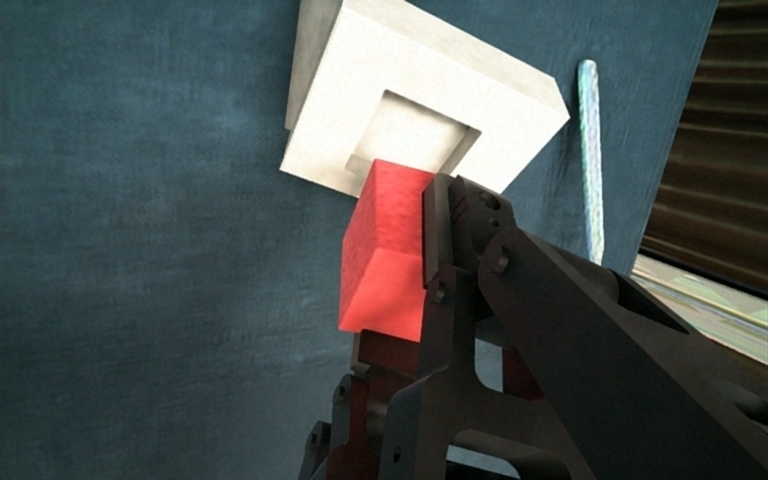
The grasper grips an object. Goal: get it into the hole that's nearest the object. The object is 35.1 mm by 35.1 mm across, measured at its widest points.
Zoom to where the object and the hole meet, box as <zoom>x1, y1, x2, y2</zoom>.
<zoom>190, 70, 580, 460</zoom>
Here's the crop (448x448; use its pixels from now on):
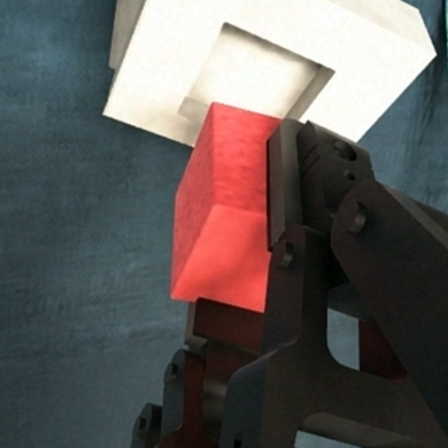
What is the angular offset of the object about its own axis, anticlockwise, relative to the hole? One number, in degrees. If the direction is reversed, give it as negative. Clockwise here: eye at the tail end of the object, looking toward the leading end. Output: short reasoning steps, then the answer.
Across its leading end, its midline runs from (192, 151) to (311, 179)
Matched to the hole, that would run from (194, 146) to (307, 183)
So it's rolled about 7° anticlockwise
Answer: +7
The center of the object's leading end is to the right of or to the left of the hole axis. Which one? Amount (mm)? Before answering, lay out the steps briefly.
Leading end at (253, 165), hole at (252, 93)
Gap along the axis ≈ 32.4 mm
Pushed straight in, it lands at (253, 92)
Its miss has a component of 0.4 px to the right
Scale that way ≈ 3.17 px/mm
Offset = 0.4 / 3.17 = 0.1 mm
Answer: 0.1 mm right
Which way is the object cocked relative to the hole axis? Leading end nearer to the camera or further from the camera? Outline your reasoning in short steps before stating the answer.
If it were straight, the object would be seen about 45° from end-on
It's seen about 43° from end-on
Its tail end leans 45 - 43 = 2° nearer to the camera, so its leading end points further from the camera
Answer: further
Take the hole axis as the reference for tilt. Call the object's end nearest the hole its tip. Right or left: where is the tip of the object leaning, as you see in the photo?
left
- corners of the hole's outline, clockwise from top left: (224, 21), (336, 71), (275, 151), (175, 113)
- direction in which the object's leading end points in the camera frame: [-0.03, -0.72, 0.69]
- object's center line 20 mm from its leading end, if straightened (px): (253, 222)
